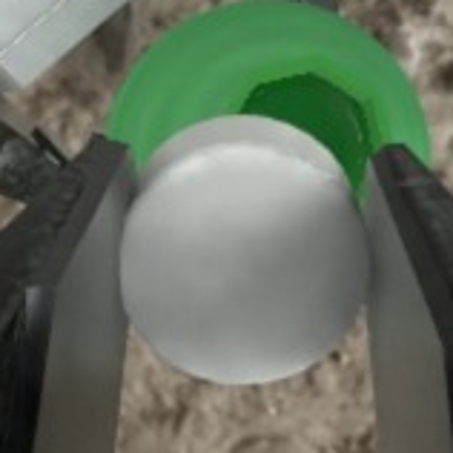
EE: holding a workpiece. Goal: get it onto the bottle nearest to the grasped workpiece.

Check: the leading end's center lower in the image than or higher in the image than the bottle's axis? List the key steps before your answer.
Leading end at (241, 227), bottle at (305, 143)
Gap along the axis ≈ 7.4 mm
Pushed straight on, it lands at (240, 225)
Its miss has a component of 82.0 px down in the image
Scale that way ≈ 7.46 px/mm
Offset = 82.0 / 7.46 = 11.0 mm
Answer: Lower
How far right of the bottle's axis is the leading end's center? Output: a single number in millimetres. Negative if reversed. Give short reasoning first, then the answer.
Leading end at (241, 227), bottle at (305, 143)
Gap along the axis ≈ 7.4 mm
Pushed straight on, it lands at (240, 225)
Its miss has a component of 65.7 px left
Scale that way ≈ 7.45 px/mm
Offset = 65.7 / 7.45 = 8.8 mm
Answer: -8.8
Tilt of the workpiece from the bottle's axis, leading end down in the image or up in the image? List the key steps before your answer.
Leading end at (241, 227)
10 mm back along its center line: (242, 254)
If it were straight, that would be at (243, 230)
The difference has a component of 24.2 px down in the image
At about 8.39 px/mm, that's 24.2 / 8.39 = 2.9 mm
Its back end leans asin(2.9 / 10) = 17° that way, so its leading end points up in the image
Answer: Up
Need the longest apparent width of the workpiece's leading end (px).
234 px
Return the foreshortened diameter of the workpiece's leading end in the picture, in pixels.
221 px
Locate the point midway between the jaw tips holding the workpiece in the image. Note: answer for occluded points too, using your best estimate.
(244, 134)
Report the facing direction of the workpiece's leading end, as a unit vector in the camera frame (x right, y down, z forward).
[-0.01, -0.27, 0.96]
